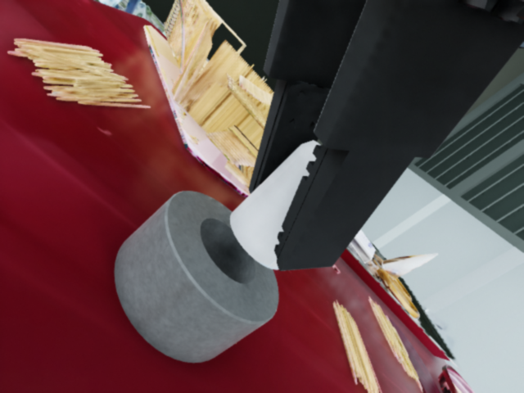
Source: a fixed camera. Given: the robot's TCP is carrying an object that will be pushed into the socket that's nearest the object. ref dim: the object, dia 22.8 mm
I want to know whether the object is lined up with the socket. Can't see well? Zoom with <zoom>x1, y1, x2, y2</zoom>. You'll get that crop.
<zoom>120, 160, 330, 370</zoom>
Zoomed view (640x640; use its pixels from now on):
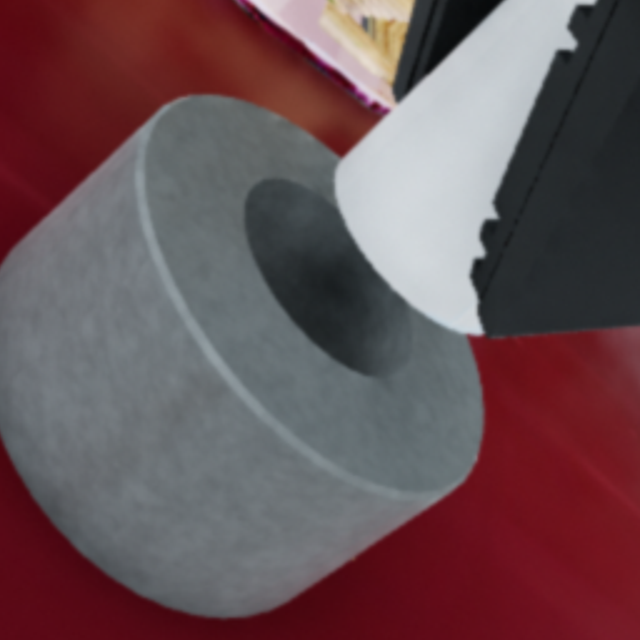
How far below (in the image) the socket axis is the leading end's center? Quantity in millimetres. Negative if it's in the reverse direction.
+3.0
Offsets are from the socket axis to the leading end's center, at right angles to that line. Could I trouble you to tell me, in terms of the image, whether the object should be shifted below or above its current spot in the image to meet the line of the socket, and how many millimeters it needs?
Above, 3.0 mm
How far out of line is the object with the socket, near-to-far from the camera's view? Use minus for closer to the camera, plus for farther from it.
-5.3 mm
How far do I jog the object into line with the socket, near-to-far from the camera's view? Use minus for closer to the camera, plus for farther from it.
+5.3 mm
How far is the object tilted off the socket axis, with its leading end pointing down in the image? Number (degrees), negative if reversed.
+4
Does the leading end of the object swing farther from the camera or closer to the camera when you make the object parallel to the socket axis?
Closer
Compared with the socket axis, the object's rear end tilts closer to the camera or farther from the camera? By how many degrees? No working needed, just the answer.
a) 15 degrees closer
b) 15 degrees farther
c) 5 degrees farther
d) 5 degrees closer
d
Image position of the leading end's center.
(422, 238)
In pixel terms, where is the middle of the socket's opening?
(332, 272)
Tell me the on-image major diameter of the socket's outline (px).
236
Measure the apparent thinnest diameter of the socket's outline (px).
109
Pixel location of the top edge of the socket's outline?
(261, 180)
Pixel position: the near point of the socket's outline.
(282, 310)
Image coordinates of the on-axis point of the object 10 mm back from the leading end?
(490, 175)
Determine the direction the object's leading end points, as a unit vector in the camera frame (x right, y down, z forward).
[-0.66, 0.66, 0.34]
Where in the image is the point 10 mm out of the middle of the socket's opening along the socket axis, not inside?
(398, 220)
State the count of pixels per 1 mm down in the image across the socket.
9.0
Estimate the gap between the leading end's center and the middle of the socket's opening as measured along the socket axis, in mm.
12.9
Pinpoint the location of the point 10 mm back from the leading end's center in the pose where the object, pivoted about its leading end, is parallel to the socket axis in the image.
(497, 179)
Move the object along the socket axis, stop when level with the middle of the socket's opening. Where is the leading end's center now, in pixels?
(331, 309)
